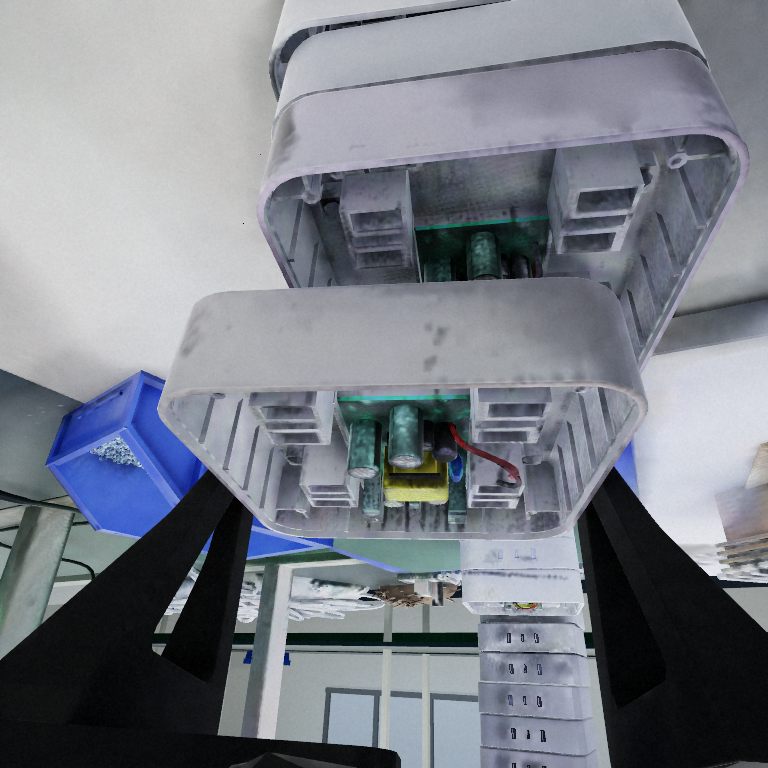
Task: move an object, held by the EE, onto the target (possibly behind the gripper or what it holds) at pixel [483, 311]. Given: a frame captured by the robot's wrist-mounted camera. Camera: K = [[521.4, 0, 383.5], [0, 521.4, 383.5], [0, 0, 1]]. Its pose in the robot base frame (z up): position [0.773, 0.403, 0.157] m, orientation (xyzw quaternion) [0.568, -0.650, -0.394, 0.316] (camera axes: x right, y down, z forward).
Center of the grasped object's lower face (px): [406, 401]
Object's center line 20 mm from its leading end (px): [405, 470]
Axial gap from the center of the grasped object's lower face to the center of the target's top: 16 mm
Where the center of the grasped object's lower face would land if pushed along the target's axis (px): [407, 353]
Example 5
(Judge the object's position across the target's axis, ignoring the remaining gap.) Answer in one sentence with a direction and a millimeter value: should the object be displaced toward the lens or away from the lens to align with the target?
It should be displaced 18 mm toward the lens.
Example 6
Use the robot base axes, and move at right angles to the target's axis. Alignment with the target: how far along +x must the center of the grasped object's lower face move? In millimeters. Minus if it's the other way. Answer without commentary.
17
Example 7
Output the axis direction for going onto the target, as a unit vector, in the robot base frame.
[0.00, 0.00, -1.00]
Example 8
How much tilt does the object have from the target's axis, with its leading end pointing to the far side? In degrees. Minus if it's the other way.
3
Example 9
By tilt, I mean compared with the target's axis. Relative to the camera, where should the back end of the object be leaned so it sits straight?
Away from the camera
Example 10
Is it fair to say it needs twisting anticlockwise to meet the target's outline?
Yes
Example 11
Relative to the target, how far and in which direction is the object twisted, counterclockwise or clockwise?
It's twisted 3° clockwise.
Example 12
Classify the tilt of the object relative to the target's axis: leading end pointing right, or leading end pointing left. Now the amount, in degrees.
0 degrees
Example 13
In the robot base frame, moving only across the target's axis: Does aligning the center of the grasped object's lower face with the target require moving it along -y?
Yes
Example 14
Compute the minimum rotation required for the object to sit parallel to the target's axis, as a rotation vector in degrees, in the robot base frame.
[0, -3, 0]
